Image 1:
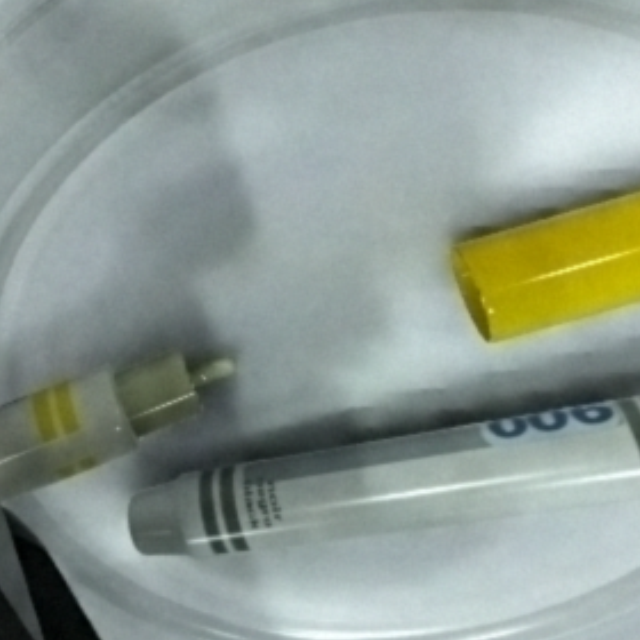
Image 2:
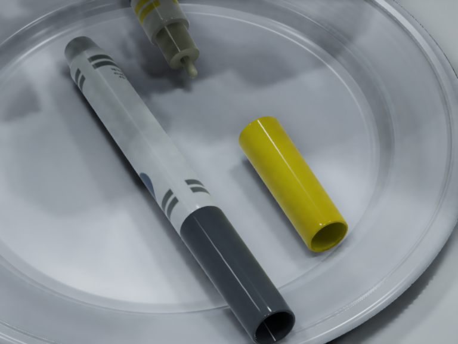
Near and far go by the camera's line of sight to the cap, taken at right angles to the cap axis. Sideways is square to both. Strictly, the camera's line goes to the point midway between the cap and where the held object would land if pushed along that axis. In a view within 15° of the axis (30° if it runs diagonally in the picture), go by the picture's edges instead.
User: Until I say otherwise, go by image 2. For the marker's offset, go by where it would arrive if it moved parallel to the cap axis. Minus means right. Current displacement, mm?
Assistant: 7.0 mm
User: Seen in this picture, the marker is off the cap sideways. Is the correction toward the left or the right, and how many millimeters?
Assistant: Toward the right, 7.0 mm
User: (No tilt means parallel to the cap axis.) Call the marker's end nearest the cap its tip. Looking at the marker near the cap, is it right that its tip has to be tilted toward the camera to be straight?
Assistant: Yes
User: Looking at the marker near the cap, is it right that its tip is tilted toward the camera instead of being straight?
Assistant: No
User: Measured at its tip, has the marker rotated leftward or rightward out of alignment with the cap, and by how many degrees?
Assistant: Leftward, 4.1°
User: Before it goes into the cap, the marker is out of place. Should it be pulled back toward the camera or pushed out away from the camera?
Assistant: Pulled back
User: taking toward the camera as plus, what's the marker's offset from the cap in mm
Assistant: -3.5 mm
